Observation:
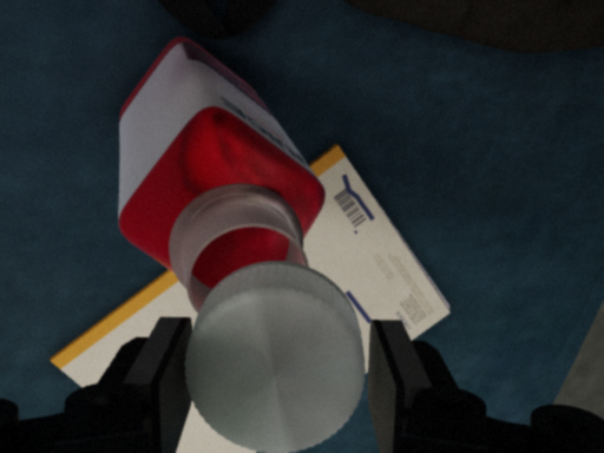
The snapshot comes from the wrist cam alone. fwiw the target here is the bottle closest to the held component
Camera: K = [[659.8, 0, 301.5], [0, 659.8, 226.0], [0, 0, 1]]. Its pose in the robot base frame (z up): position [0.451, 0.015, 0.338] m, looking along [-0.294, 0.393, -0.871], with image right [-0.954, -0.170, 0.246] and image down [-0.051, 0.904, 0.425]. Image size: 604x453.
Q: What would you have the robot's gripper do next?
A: Swing the held component's tail end 10 deg to the right and 15 deg away from the viewer, pivoting on its leading end. Shift the held component 1.7 mm to the left and 4.2 mm toward the viewer. Then guide it straight on.

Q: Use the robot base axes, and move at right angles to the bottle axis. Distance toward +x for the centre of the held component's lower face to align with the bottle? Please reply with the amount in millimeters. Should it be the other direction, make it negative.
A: 3.3

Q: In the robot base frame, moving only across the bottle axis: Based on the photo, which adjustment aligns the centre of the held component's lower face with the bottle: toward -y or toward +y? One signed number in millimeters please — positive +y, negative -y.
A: -3.1

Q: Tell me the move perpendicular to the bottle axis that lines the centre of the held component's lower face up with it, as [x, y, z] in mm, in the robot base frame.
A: [3.3, -3.1, 0.0]

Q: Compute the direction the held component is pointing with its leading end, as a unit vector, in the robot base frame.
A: [-0.26, 0.15, -0.95]

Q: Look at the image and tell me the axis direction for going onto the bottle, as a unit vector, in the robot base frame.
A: [0.00, 0.00, -1.00]
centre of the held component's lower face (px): (278, 339)
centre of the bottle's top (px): (249, 280)
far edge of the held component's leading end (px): (300, 412)
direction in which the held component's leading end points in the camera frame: [-0.01, -0.25, 0.97]
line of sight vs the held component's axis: 24 deg
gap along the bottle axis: 23.8 mm
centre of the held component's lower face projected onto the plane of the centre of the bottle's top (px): (259, 290)
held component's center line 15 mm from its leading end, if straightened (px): (292, 378)
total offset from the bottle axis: 4.5 mm
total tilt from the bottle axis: 18 deg
